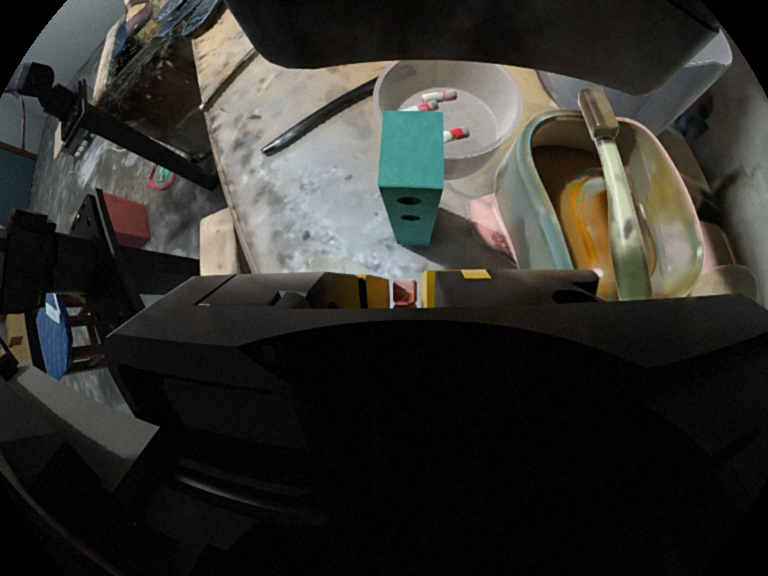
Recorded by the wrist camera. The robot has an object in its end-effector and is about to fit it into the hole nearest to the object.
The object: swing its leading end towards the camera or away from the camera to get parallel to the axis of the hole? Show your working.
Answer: If it were straight, the object would be seen about 87° from end-on
It's seen about 93° from end-on
Its back end leans 93 - 87 = 6° away from the camera, so its leading end points towards the camera
=> Away
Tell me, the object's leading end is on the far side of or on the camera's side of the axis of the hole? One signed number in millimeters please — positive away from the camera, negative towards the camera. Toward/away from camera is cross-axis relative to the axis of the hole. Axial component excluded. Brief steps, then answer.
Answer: Leading end at (404, 279), hole at (409, 201)
Gap along the axis ≈ 28.5 mm
Pushed straight in, it lands at (409, 199)
Its miss has a component of 1.7 px towards the camera
Scale that way ≈ 0.89 px/mm
Offset = 1.7 / 0.89 = 1.9 mm
=> -1.9
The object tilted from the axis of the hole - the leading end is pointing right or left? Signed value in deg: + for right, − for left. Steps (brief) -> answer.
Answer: Leading end at (404, 279)
10 mm back along its center line: (405, 308)
If it were straight, that would be at (403, 309)
The difference has a component of 2.0 px right
At about 2.93 px/mm, that's 2.0 / 2.93 = 0.7 mm
Its back end leans asin(0.7 / 10) = 4° that way, so its leading end points left
=> -4
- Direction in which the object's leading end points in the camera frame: [-0.02, -1.00, -0.08]
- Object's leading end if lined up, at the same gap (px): (405, 280)
